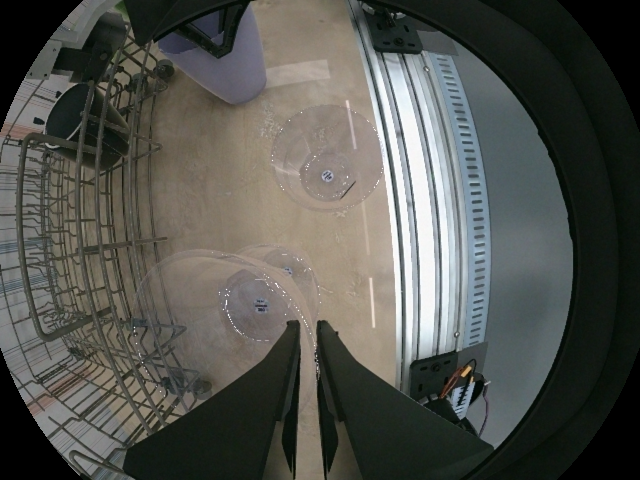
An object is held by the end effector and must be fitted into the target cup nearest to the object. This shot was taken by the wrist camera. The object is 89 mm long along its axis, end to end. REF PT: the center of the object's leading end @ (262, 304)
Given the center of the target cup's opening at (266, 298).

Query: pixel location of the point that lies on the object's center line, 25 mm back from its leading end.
(252, 314)

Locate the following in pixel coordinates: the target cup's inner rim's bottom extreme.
(269, 343)

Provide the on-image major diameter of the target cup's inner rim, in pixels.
102

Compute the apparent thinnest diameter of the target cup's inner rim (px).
91

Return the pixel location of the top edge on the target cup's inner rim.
(263, 246)

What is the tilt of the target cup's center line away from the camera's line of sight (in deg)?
25.1

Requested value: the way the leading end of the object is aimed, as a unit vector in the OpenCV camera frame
[-0.01, 0.03, 1.00]

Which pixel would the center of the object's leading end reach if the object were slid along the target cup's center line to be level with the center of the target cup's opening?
(264, 301)

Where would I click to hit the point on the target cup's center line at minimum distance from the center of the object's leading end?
(263, 301)

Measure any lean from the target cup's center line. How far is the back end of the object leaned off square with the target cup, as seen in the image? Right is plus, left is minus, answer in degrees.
2.9°

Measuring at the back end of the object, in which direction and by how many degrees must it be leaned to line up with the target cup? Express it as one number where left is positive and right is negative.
+2.9°

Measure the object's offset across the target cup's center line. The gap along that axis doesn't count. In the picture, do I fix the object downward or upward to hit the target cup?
Fix it upward in the picture.

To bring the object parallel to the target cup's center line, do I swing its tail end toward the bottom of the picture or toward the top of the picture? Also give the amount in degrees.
6.9° down

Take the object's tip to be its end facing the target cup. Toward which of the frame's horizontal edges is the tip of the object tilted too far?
Toward the bottom edge
